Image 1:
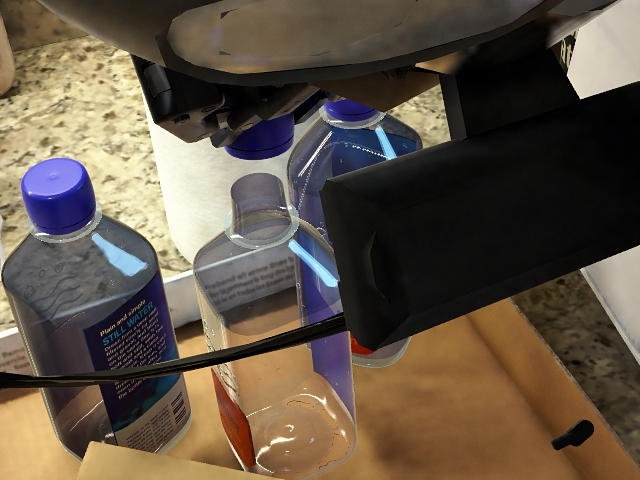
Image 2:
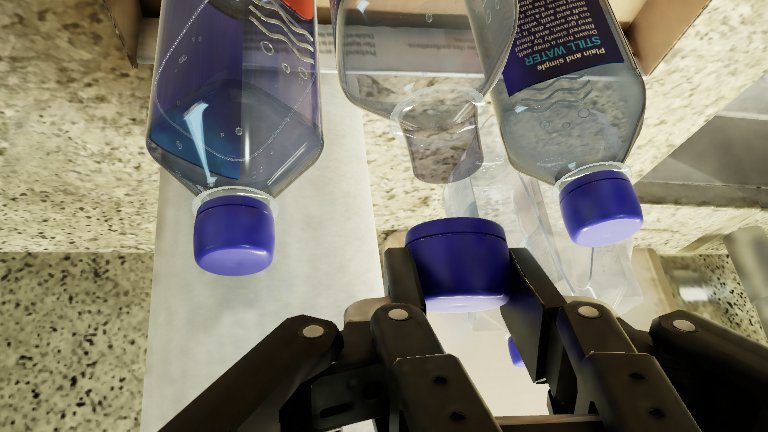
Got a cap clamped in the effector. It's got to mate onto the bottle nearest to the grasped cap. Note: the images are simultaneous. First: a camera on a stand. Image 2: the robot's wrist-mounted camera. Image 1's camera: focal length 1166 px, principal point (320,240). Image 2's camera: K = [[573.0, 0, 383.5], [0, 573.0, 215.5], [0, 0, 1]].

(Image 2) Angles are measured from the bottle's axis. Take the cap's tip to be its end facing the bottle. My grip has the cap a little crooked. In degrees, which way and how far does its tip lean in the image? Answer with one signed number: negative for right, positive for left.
-7°

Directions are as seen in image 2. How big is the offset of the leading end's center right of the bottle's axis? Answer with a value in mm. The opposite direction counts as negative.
-2.2

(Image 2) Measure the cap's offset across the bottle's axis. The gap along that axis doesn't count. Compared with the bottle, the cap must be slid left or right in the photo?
Right

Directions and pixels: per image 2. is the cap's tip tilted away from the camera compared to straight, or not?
no

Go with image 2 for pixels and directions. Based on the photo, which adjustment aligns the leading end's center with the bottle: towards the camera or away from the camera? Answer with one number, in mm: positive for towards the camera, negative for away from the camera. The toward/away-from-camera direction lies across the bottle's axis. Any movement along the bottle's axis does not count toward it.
-2.5
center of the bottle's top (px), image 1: (257,189)
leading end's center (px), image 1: (259,144)
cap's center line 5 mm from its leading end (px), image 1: (257,133)
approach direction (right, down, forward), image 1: [0.06, 0.73, 0.68]
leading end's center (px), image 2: (454,232)
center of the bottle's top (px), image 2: (448,165)
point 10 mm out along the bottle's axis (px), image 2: (453,192)
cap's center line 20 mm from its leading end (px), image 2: (458,299)
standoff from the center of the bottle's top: 24.7 mm
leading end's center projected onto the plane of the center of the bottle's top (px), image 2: (440,162)
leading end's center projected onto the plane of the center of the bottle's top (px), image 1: (264,189)
